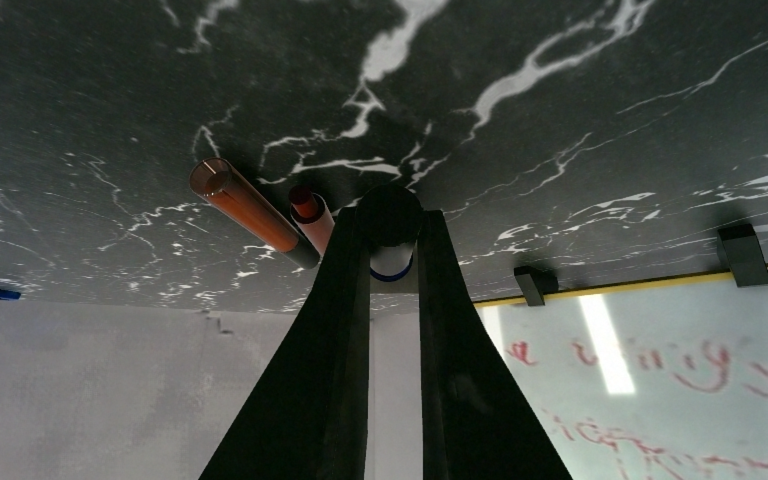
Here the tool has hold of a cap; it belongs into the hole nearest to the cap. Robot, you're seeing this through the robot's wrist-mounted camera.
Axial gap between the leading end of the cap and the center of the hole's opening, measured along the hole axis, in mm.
Hard to tell when looking along the axis: probably 13 to 26 mm. A look from the side would settle it.
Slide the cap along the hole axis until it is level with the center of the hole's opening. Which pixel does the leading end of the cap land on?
(387, 257)
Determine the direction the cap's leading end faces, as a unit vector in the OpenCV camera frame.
[0.01, 0.29, 0.96]
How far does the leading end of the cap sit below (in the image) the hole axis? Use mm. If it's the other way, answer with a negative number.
0.1
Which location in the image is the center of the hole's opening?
(388, 256)
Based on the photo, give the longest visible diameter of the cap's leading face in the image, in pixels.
43
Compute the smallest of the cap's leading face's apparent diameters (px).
42
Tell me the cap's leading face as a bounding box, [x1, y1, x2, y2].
[366, 234, 410, 276]
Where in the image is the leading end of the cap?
(388, 254)
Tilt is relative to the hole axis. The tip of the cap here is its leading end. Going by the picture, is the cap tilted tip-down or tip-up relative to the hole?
tip-down
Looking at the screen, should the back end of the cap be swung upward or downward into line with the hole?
downward
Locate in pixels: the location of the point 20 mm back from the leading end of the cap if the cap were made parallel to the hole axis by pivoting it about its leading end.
(389, 250)
